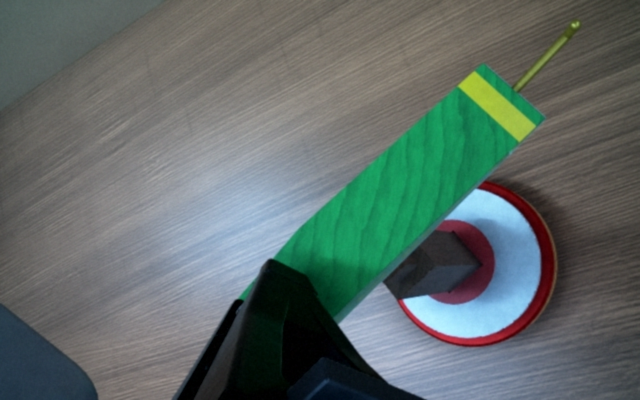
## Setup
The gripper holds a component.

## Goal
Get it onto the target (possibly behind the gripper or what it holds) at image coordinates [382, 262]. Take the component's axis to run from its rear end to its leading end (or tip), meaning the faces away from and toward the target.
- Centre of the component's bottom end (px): (352, 262)
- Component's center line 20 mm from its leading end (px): (331, 274)
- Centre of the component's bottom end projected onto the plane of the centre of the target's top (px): (386, 262)
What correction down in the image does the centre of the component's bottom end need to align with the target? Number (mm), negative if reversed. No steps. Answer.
0
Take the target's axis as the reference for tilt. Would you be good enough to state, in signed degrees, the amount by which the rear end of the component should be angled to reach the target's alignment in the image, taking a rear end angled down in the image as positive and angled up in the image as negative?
-13°
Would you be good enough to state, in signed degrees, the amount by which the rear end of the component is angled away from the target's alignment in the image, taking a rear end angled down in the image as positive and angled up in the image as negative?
+13°
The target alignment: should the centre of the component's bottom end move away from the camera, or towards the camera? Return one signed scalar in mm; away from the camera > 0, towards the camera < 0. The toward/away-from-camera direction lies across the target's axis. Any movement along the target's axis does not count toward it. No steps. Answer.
2
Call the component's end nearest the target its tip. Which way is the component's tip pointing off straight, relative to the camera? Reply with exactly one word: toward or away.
away
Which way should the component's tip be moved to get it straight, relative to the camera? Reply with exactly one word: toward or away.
toward
